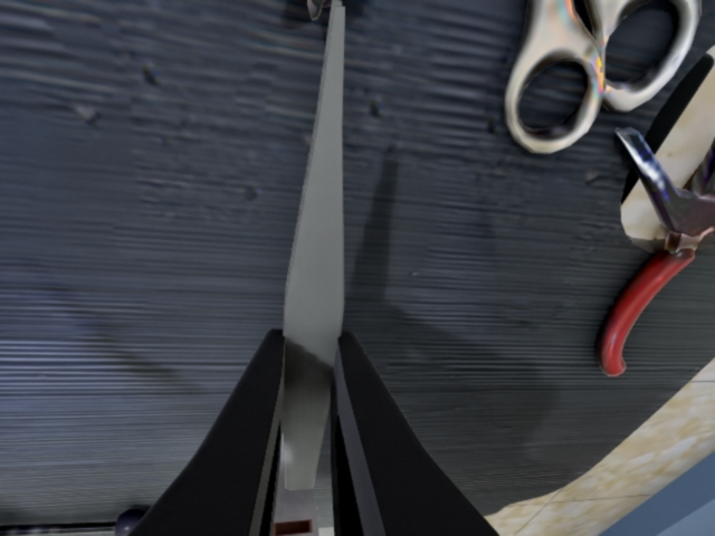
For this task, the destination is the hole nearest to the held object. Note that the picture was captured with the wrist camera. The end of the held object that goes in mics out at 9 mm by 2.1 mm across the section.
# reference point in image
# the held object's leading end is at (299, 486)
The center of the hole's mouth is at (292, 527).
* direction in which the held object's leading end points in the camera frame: [-0.12, 0.78, 0.61]
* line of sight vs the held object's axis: 24°
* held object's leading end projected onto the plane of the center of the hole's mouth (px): (296, 514)
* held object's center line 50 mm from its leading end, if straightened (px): (311, 374)
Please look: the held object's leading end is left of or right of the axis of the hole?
right
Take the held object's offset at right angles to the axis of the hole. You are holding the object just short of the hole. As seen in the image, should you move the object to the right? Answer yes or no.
No
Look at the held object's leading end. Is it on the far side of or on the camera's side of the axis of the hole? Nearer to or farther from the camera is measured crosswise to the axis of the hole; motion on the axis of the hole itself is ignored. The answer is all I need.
far side
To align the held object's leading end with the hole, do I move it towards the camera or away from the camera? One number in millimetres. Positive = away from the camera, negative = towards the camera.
-3.6
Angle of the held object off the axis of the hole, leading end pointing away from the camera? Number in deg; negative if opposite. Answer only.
0
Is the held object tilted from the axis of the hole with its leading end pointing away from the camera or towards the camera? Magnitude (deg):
0°
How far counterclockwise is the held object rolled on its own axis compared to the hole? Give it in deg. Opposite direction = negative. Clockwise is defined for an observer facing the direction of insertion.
-2
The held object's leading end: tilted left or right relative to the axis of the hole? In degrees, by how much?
right, 1°
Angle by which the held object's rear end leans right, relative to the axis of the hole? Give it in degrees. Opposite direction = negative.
-1
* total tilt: 1°
